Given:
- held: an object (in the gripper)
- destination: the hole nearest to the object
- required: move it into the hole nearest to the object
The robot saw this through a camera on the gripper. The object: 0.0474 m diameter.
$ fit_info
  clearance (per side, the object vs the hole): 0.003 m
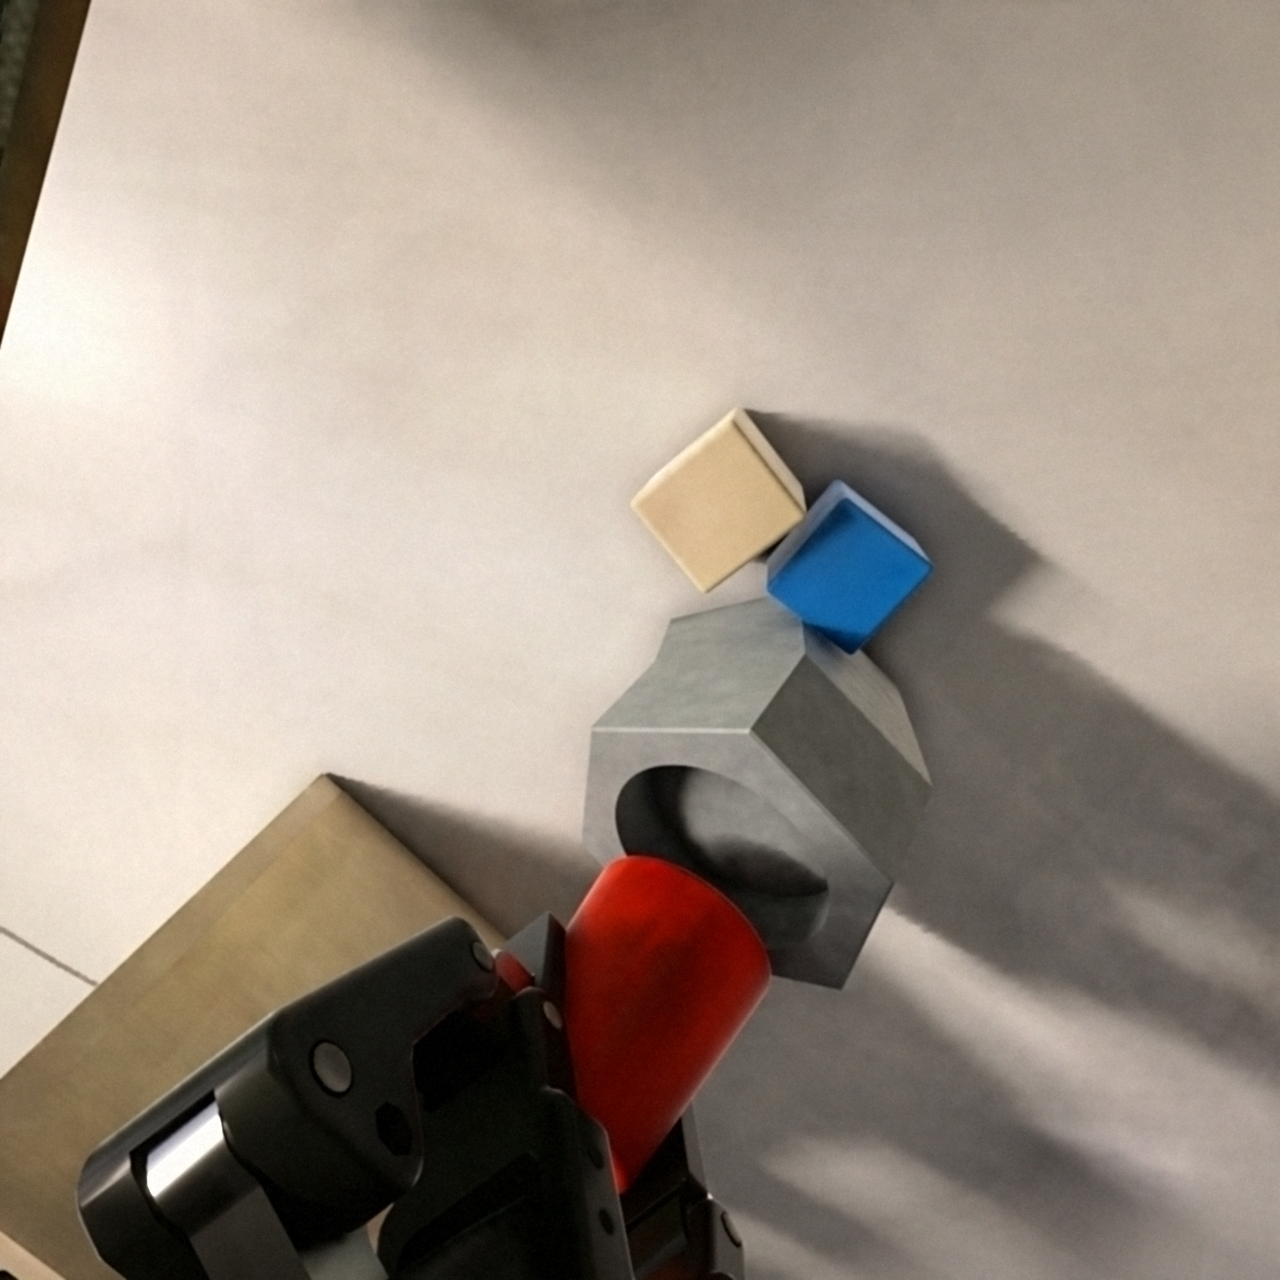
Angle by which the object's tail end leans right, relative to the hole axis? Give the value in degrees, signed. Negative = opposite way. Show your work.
Leading end at x=684, y=927
30 mm back along its center line: x=615, y=1030
If it were straight, that would be at x=619, y=1030
The difference has a component of 3.2 px left
At about 4.74 px/mm, that's 3.2 / 4.74 = 0.7 mm
Its tail end leans asin(0.7 / 30) = 1° that way, so its leading end points right
Answer: -1
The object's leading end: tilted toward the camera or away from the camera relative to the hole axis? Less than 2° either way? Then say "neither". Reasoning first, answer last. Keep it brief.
If it were straight, the object would be seen about 58° from end-on
It's seen about 61° from end-on
Its tail end leans 61 - 58 = 3° away from the camera, so its leading end points toward the camera
Answer: toward
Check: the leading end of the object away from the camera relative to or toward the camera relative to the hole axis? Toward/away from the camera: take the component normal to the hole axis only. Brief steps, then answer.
Leading end at x=684, y=927, hole at x=715, y=860
Gap along the axis ≈ 3.2 mm
Pushed straight in, it lands at x=690, y=917
Its miss has a component of 61.0 px away from the camera
Scale that way ≈ 2.46 px/mm
Offset = 61.0 / 2.46 = 24.8 mm
Answer: away
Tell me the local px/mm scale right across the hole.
4.5
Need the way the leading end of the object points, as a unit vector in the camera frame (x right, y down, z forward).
[0.54, -0.51, 0.67]
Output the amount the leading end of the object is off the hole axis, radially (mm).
24.9
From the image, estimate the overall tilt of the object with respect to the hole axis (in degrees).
3
